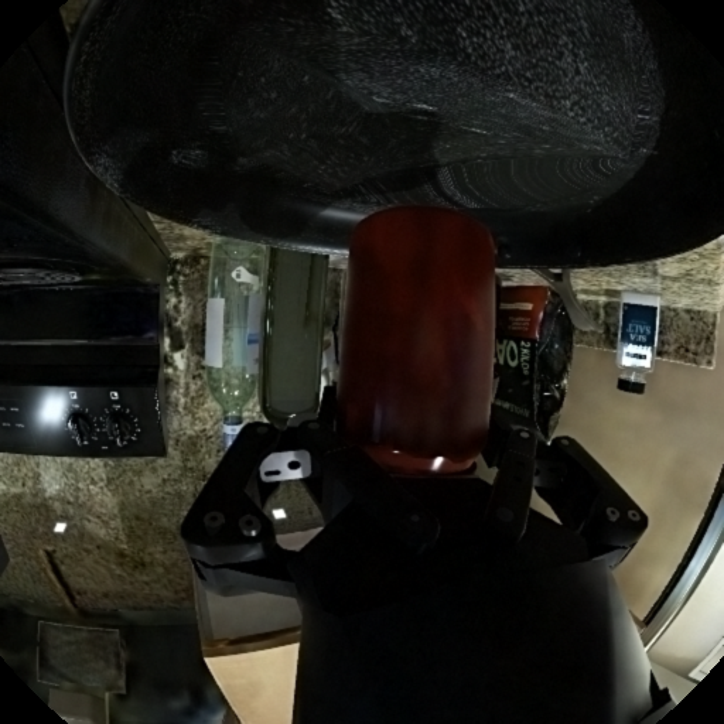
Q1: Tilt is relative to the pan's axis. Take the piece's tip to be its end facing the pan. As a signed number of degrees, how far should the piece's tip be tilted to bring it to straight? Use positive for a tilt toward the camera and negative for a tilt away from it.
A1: +10.6°
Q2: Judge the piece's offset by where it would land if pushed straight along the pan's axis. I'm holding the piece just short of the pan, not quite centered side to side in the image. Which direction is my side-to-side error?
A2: Rightward.
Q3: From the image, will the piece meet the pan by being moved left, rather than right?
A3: Yes
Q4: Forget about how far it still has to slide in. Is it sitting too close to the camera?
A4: No
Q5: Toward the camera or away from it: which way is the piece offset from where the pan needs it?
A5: Away
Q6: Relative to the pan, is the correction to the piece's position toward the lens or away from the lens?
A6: Toward the lens
